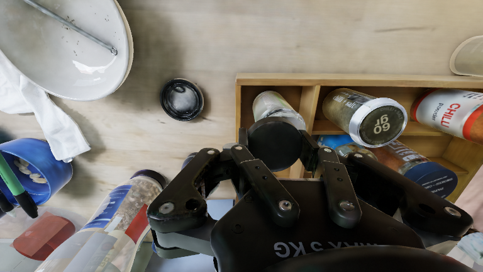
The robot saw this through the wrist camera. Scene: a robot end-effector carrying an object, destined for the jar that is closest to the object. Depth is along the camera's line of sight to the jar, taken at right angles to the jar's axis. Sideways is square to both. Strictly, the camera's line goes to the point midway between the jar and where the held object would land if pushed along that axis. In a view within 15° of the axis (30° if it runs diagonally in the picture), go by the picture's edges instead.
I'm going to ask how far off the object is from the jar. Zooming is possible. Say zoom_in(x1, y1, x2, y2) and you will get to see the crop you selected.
zoom_in(220, 100, 340, 220)
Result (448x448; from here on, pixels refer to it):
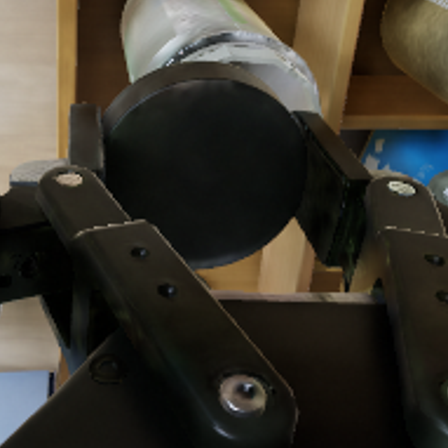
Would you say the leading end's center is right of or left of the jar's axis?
Left
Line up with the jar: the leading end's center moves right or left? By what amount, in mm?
Right, 12 mm
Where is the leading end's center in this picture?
(192, 157)
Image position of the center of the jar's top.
(237, 138)
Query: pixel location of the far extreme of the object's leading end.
(227, 235)
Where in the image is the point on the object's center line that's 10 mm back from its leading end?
(200, 177)
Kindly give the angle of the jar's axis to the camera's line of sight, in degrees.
29 degrees
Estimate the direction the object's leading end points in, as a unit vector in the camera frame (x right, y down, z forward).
[-0.03, -0.41, 0.91]
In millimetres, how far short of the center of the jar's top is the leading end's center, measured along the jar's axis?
6 mm
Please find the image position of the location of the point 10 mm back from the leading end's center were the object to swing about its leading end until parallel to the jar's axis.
(199, 177)
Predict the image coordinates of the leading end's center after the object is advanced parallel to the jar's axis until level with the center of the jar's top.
(188, 147)
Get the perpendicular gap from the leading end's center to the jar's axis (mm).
12 mm
